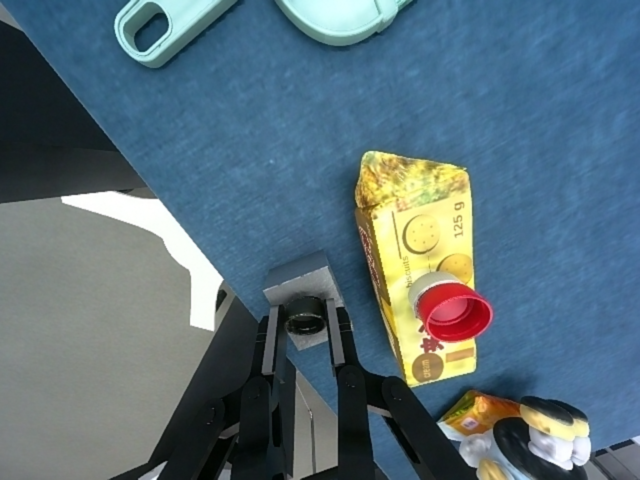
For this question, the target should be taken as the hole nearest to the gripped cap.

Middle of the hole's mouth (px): (307, 312)
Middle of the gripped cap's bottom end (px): (305, 308)
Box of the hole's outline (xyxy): [288, 295, 327, 327]
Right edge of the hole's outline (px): (327, 310)
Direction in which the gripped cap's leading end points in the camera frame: [-0.08, -0.63, 0.77]
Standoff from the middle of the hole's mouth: 5.8 mm

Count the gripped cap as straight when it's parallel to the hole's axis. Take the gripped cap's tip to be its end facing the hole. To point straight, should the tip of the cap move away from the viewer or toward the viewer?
away

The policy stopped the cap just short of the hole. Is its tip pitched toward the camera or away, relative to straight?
Its tip is pitched toward the camera.

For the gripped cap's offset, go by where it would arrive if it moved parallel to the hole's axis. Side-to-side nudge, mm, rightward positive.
2.0 mm

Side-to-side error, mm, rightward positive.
-2.0 mm

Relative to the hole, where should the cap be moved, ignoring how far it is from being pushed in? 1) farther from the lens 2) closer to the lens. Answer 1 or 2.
1

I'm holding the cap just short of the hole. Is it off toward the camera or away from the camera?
It's off toward the camera.
